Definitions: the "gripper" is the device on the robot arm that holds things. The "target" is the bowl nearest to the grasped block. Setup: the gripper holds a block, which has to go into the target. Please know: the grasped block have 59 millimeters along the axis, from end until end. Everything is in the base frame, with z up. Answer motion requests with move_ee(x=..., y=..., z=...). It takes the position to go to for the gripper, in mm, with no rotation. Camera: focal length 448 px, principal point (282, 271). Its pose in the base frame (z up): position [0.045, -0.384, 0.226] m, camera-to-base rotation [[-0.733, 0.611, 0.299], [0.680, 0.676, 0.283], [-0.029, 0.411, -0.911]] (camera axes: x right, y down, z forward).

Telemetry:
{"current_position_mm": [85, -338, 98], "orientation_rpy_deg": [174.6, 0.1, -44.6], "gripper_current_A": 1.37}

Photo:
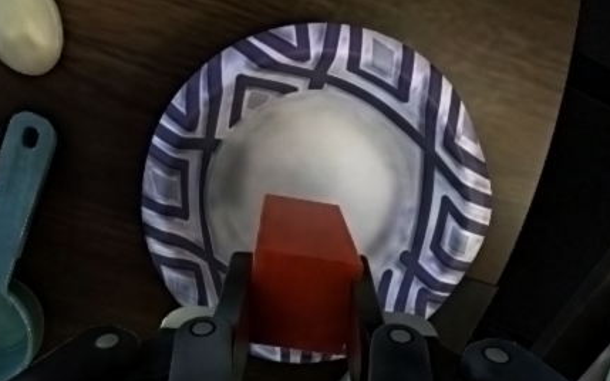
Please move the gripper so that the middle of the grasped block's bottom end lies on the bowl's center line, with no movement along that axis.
move_ee(x=80, y=-333, z=98)

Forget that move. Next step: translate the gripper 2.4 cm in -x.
move_ee(x=61, y=-338, z=98)
